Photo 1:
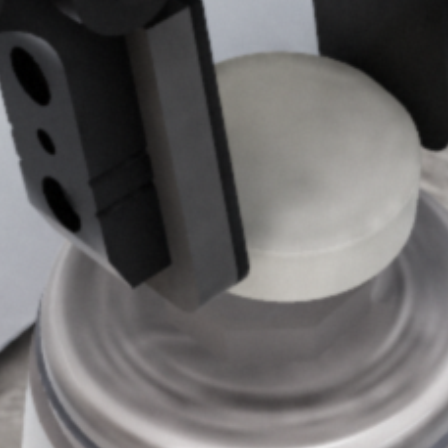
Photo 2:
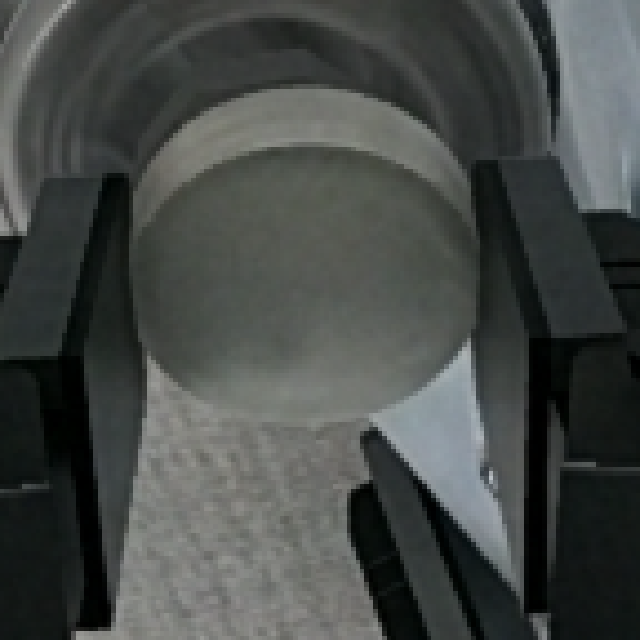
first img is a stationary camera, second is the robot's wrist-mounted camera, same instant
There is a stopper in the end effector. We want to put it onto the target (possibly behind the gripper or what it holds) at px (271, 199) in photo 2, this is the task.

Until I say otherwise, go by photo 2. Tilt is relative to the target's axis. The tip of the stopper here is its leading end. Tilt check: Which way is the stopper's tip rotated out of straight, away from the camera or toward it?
The tip is rotated 4° toward the camera.
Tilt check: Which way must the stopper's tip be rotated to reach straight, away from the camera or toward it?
The tip must be rotated 4° away from the camera.
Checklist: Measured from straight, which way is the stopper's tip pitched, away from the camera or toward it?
The tip is pitched 4° toward the camera.
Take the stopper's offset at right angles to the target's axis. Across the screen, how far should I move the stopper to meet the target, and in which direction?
2.7 mm to the left
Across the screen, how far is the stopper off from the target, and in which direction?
2.7 mm to the right
